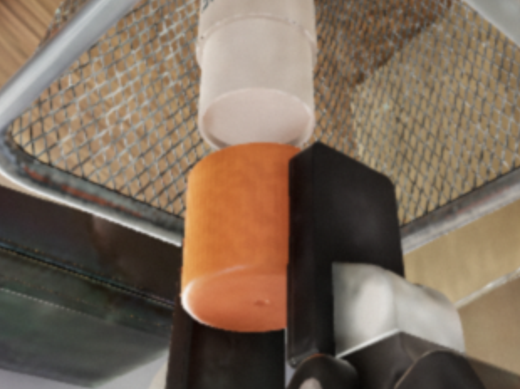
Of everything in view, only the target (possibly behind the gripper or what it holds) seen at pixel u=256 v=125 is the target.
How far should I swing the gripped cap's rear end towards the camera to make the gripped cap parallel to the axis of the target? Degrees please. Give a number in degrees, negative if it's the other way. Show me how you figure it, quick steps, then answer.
If it were straight, the gripped cap would be seen about 57° from end-on
It's seen about 58° from end-on
Its rear end leans 58 - 57 = 1° further from the camera, so its leading end points nearer to the camera
Answer: 1
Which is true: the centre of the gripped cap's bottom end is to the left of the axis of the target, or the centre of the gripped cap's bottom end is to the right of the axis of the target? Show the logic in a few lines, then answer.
Leading end at [260, 182], target at [256, 125]
Gap along the axis ≈ 12.3 mm
Pushed straight on, it lands at [260, 132]
Its miss has a component of 3.9 px to the right
Scale that way ≈ 4.87 px/mm
Offset = 3.9 / 4.87 = 0.8 mm
Answer: right
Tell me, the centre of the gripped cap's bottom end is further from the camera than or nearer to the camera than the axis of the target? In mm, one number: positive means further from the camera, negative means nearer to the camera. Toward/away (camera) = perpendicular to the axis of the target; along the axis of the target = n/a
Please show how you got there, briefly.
Leading end at [260, 182], target at [256, 125]
Gap along the axis ≈ 12.3 mm
Pushed straight on, it lands at [260, 132]
Its miss has a component of 6.5 px further from the camera
Scale that way ≈ 2.94 px/mm
Offset = 6.5 / 2.94 = 2.2 mm
Answer: 2.2
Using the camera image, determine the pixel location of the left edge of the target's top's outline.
[197, 125]
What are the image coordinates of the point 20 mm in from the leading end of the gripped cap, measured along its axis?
[261, 279]
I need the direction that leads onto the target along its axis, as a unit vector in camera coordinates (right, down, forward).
[-0.08, -0.74, 0.67]
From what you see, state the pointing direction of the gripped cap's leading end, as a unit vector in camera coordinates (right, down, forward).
[-0.09, -0.74, 0.66]
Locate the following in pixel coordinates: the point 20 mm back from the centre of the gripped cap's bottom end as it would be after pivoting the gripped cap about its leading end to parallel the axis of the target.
[259, 278]
